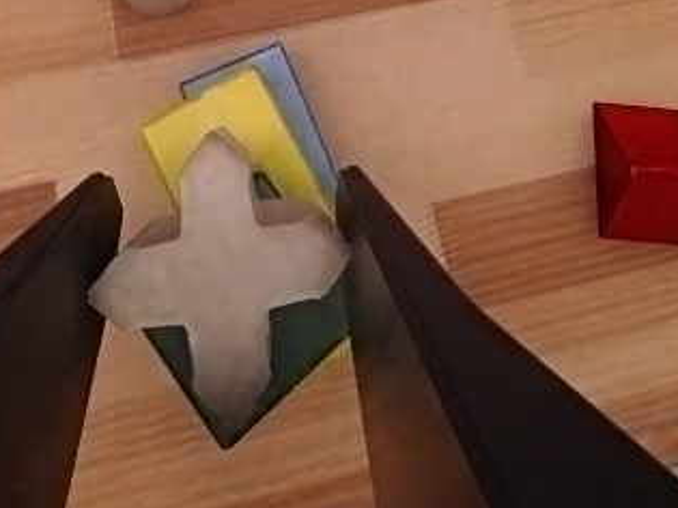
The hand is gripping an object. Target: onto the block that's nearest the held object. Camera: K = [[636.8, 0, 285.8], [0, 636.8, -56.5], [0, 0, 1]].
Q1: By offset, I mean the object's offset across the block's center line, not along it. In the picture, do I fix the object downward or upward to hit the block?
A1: Fix it downward in the picture.
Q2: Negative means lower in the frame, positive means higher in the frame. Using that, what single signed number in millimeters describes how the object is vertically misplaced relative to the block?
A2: +10.2 mm
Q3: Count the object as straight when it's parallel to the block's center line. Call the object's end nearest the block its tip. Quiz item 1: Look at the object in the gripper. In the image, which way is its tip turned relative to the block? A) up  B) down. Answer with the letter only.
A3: A
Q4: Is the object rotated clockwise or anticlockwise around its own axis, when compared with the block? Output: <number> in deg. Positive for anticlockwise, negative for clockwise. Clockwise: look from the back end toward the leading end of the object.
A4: 15
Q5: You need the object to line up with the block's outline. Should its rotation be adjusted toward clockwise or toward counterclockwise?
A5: It should be adjusted toward clockwise.
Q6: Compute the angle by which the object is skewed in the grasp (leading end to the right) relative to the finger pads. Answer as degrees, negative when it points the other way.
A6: -1
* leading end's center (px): [230, 235]
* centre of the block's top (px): [243, 304]
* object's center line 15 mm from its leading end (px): [225, 255]
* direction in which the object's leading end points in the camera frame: [-0.04, 0.25, 0.97]
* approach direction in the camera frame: [-0.05, 0.28, 0.96]
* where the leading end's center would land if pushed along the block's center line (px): [230, 234]
